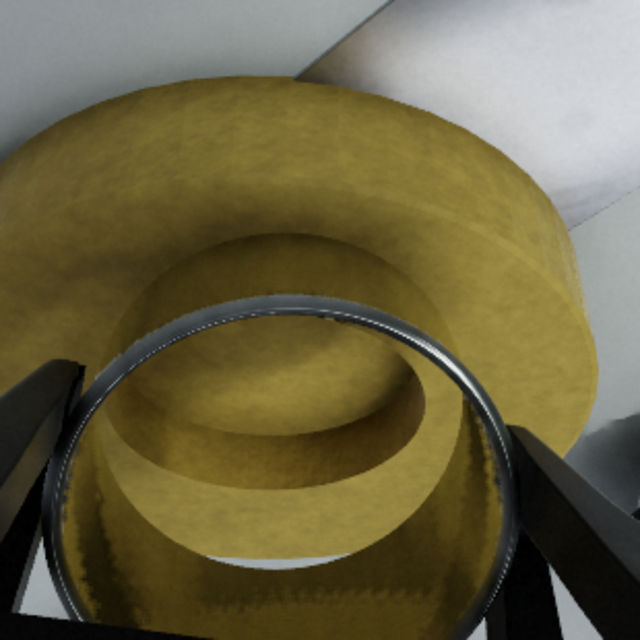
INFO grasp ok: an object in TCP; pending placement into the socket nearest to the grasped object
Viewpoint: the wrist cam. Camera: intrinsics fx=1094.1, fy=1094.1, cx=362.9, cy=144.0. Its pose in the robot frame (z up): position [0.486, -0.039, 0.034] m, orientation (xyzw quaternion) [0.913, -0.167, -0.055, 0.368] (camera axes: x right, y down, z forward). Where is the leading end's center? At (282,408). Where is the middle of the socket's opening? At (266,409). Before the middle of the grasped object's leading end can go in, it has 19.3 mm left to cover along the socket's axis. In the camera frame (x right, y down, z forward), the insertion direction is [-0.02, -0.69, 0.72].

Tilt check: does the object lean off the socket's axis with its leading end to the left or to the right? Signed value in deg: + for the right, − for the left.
-2
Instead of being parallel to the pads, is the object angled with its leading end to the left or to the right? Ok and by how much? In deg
0°
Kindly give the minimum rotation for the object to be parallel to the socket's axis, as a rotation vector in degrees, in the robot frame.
[27, -14, 0]
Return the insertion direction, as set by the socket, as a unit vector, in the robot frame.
[0.00, 0.00, -1.00]
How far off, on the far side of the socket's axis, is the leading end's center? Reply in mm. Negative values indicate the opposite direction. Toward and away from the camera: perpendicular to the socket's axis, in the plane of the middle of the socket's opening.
-30.5
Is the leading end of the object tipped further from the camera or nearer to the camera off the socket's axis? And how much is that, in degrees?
further, 30°
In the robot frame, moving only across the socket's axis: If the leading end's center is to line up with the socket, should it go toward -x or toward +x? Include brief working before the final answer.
Move to the right ≈ -3.1 mm, along [0.91, -0.42, 0.00]
Move further from the camera ≈ 30.5 mm, along [-0.42, -0.91, 0.00]
x: -3.1 × 0.91 + 30.5 × -0.42 = -15.6 mm
=> -x
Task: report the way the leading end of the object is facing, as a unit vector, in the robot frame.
[-0.23, -0.44, -0.87]
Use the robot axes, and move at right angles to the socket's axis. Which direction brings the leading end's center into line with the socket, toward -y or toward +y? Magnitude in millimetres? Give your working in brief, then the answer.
Move to the right ≈ -3.1 mm, along [0.91, -0.42, 0.00]
Move further from the camera ≈ 30.5 mm, along [-0.42, -0.91, 0.00]
y: -3.1 × -0.42 + 30.5 × -0.91 = -26.5 mm
=> -y, 26.5 mm
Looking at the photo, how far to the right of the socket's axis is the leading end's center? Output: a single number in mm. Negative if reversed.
3.1
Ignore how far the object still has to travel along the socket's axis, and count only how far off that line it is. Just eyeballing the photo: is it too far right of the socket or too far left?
It's too far right.
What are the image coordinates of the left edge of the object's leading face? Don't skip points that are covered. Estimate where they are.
(94,406)
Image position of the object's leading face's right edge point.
(464,410)
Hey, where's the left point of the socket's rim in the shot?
(104,405)
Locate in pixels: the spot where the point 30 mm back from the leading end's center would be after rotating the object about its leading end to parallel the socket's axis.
(276,573)
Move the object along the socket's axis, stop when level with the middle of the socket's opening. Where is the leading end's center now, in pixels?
(285,320)
